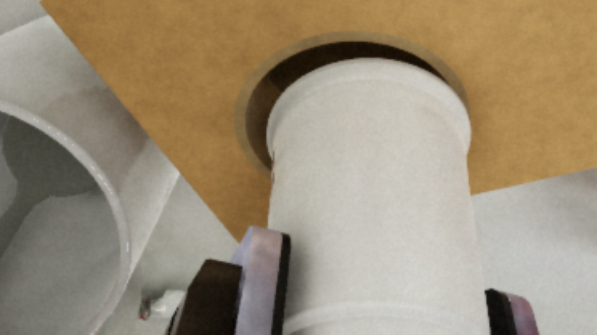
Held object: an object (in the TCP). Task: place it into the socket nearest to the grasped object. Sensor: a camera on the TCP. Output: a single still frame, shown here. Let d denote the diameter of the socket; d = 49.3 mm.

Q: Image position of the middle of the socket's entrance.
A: (352, 129)
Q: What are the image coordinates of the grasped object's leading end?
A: (367, 136)
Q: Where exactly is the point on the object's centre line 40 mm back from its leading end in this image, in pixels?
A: (372, 294)
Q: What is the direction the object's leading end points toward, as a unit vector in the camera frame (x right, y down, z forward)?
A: [0.01, -0.66, 0.75]
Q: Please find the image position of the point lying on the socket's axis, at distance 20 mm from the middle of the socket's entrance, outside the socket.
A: (354, 196)
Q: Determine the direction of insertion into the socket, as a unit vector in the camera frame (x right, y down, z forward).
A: [-0.01, -0.66, 0.75]
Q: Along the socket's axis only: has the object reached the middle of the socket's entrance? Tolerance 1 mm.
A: Yes
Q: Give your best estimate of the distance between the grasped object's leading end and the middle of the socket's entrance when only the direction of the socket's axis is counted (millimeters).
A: 0.7 mm
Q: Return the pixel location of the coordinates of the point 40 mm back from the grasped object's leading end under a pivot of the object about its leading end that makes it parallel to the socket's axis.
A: (377, 293)
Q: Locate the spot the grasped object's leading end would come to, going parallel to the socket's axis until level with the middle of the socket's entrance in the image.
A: (367, 134)
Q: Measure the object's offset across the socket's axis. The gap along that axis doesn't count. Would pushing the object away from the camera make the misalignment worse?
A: Yes
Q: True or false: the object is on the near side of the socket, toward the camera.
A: False
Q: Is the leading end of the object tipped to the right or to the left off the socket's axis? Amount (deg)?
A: Right, 1 degree
